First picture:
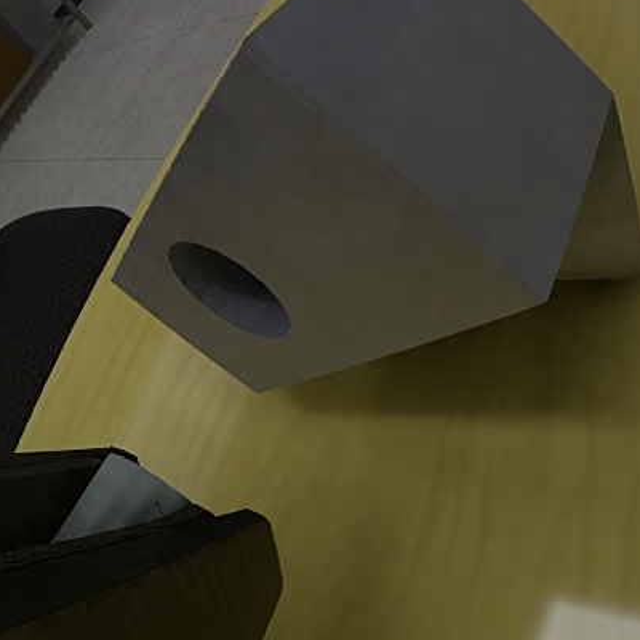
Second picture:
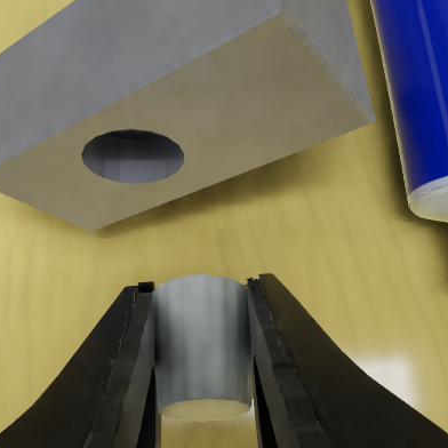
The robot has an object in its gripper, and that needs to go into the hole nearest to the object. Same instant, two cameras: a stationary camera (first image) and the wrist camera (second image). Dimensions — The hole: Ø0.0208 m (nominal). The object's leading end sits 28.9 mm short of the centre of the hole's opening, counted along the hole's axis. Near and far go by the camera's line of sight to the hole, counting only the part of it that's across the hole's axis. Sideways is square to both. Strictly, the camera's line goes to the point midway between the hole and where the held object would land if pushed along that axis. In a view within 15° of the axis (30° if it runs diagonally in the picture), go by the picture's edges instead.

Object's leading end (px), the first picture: (173, 500)
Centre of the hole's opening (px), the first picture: (227, 292)
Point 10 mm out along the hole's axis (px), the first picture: (188, 348)
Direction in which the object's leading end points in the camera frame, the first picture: [0.43, -0.60, 0.68]
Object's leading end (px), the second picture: (199, 294)
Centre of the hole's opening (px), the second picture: (133, 158)
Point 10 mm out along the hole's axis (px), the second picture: (132, 202)
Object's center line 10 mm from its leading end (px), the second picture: (202, 351)
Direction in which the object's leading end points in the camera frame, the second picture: [-0.03, -0.80, 0.60]
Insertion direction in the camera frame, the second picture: [-0.03, -0.86, 0.50]
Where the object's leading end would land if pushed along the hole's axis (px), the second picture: (194, 155)
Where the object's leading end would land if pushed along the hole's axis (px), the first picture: (294, 306)

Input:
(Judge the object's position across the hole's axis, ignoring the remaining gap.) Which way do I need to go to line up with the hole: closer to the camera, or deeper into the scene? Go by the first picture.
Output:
Deeper into the scene.

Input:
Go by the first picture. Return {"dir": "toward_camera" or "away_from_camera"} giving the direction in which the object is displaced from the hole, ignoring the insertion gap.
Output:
{"dir": "toward_camera"}

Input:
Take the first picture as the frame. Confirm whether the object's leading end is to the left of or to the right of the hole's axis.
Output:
Right

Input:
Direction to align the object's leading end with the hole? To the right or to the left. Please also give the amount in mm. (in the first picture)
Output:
8.4 mm left

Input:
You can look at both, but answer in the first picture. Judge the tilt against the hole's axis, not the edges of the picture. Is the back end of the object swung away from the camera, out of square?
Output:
No

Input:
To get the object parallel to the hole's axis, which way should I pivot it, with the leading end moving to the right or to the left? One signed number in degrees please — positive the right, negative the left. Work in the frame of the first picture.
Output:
-4

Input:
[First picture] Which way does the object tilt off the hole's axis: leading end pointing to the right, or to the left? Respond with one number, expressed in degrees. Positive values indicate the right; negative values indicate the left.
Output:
4
